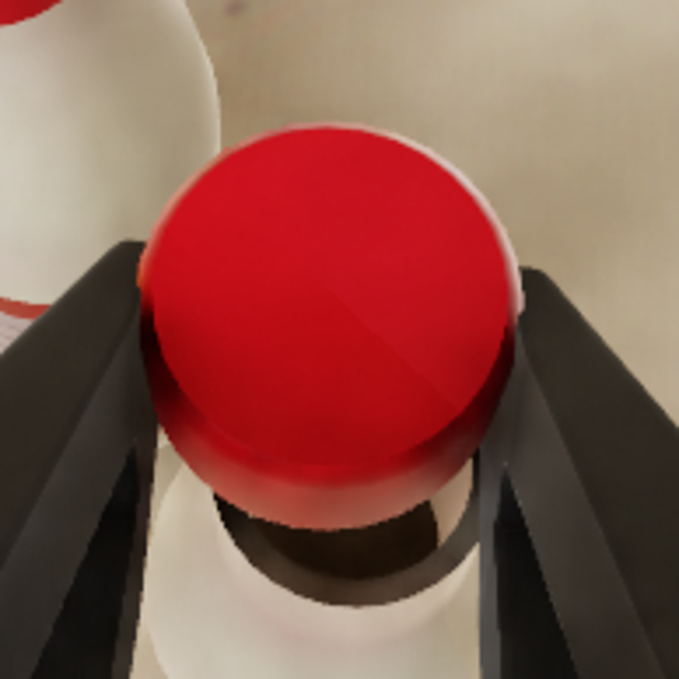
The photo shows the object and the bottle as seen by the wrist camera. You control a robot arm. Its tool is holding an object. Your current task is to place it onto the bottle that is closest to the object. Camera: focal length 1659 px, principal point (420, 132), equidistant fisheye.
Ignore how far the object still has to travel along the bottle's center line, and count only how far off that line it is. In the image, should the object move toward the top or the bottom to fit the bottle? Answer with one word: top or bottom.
bottom

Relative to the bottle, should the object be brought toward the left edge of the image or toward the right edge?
It should be brought toward the right edge.

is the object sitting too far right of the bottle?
no
